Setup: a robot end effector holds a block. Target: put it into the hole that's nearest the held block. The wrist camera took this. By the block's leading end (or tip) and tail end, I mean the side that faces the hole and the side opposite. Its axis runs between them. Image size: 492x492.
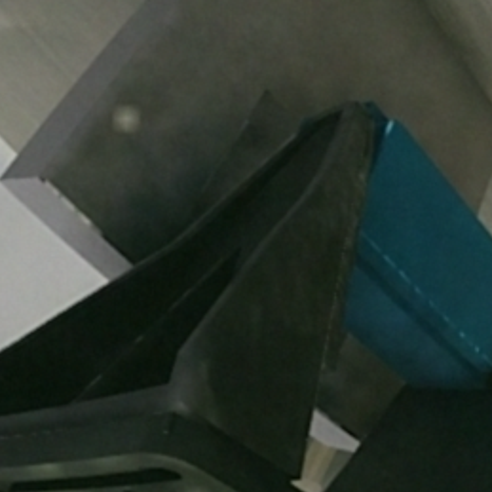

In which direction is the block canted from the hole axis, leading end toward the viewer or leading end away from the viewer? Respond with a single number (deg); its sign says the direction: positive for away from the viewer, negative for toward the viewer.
-2

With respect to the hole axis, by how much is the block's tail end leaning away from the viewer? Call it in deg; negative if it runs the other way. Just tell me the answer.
+2

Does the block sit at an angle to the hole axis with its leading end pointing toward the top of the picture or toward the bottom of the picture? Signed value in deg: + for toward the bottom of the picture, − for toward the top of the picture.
+5

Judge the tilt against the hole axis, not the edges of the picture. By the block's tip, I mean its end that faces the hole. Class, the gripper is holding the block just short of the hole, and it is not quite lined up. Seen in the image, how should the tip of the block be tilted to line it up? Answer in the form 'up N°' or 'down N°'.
up 5°

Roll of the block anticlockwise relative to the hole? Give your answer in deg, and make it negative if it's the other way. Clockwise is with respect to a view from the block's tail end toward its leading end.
0

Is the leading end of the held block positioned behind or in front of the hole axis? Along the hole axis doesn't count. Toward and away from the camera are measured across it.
Behind

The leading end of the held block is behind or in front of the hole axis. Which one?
Behind

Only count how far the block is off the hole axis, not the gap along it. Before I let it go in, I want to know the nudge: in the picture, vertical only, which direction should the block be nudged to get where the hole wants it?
Up

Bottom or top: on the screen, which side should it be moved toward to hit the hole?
top

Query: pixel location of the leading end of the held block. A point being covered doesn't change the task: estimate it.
(362, 264)

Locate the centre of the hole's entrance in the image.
(320, 243)

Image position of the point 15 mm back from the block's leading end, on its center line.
(417, 258)

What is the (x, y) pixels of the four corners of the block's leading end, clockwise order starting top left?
(302, 117), (451, 282), (417, 391), (242, 235)

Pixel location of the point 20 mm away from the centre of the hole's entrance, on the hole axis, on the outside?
(388, 243)

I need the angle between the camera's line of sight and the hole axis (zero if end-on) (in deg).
45

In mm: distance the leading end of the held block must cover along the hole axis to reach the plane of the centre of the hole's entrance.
9.9 mm

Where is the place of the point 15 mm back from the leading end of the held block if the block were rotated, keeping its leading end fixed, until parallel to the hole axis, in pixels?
(416, 264)

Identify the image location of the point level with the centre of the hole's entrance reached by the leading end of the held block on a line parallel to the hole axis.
(330, 263)
